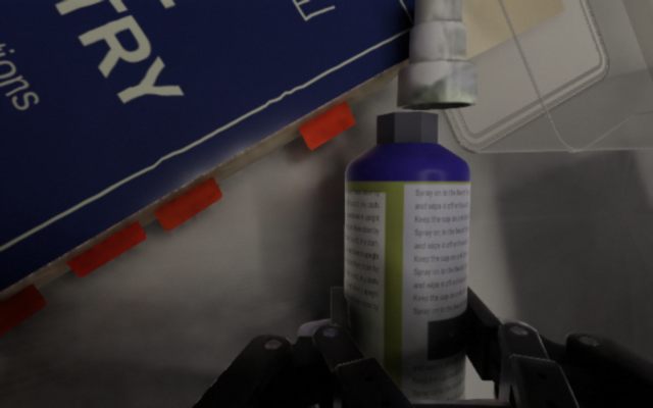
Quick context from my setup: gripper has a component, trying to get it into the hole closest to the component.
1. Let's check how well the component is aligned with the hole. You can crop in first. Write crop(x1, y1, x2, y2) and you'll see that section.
crop(310, 80, 560, 330)
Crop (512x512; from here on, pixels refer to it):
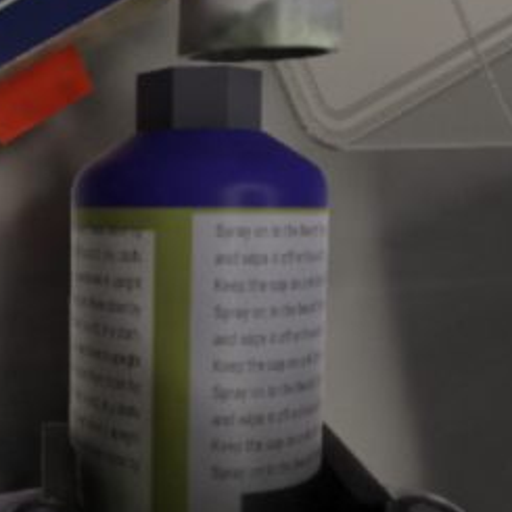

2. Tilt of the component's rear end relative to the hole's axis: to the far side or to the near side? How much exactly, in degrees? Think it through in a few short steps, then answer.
If it were straight, the component would be seen about 86° from end-on
It's seen about 80° from end-on
Its rear end leans 86 - 80 = 6° to the near side, so its leading end points to the far side
Answer: 6° to the near side
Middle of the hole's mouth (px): (256, 54)
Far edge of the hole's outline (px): (254, 60)
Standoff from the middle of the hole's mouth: 4.0 mm
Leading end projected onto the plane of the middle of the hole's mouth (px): (197, 56)
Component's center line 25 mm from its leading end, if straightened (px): (195, 200)
